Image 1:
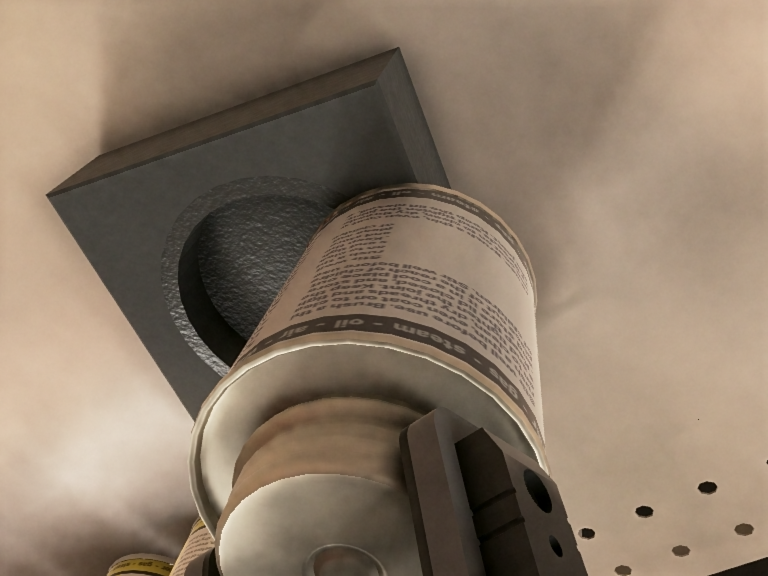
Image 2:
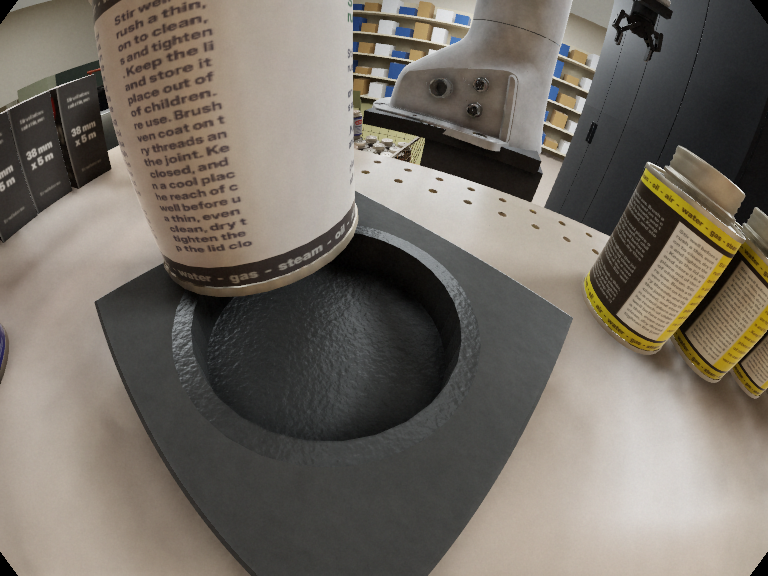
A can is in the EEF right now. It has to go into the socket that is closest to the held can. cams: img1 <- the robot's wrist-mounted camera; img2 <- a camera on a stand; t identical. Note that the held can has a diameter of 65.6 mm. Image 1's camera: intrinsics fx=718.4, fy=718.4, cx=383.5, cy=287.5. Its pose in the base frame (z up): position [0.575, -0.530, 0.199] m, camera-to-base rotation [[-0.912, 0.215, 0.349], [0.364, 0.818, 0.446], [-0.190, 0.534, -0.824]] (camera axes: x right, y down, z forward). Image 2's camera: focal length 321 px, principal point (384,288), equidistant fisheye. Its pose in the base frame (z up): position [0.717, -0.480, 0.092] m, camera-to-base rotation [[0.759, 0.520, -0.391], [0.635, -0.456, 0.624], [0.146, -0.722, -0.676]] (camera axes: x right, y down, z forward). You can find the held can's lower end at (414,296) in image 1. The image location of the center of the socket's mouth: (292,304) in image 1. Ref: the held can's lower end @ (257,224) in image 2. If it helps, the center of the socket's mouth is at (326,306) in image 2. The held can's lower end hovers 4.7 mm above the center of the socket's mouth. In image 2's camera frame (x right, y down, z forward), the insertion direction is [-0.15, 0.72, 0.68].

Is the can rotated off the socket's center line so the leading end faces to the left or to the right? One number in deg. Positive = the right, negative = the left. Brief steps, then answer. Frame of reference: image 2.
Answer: Leading end at (257,224)
50 mm back along its center line: (229,67)
If it were straight, that would be at (251,64)
The difference has a component of 23.0 px to the left
At about 3.78 px/mm, that's 23.0 / 3.78 = 6.1 mm
Its tail end leans asin(6.1 / 50) = 7° that way, so its leading end points to the right
=> 7
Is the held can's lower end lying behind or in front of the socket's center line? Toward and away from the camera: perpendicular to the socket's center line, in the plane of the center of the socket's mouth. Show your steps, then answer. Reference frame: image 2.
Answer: Image 2: leading end at (257,224), socket at (326,306)
Image 1: leading end at (414,296), socket at (292,304)
Let g be the gap along the axis, d the offset away from image 2's camera, and s the offset to the right in image 2
s ≈ -18.6 mm
In image 2 it looks 25.6 mm out along the axis: 0.68 g + 0.72 d + 0.12 s = 25.6
In image 1 it looks 28.7 mm across the axis (right is positive): 0.97 d + 0.24 s = 28.7
Solving: g = 4.7 mm, d = 34.2 mm
=> Behind
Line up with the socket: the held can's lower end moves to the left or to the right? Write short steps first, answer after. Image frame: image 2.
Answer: Leading end at (257,224), socket at (326,306)
Gap along the axis ≈ 4.7 mm
Pushed straight in, it lands at (258,236)
Its miss has a component of 62.6 px to the left
Scale that way ≈ 3.37 px/mm
Offset = 62.6 / 3.37 = 18.6 mm
=> Right
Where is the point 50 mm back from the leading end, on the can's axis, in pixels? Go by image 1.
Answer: (388,401)
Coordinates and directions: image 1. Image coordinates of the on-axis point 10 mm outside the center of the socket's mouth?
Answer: (281,323)
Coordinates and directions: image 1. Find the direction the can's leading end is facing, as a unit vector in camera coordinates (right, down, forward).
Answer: [0.15, -0.44, 0.89]
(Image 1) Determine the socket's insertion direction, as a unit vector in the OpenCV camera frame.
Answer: [0.19, -0.53, 0.82]
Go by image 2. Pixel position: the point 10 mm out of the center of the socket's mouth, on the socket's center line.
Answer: (327,278)
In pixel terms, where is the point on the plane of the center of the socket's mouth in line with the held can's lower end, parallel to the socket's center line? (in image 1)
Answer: (417,287)
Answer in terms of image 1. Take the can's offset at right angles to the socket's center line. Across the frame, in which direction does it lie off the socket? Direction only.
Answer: right
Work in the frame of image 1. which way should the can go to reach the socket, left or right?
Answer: left
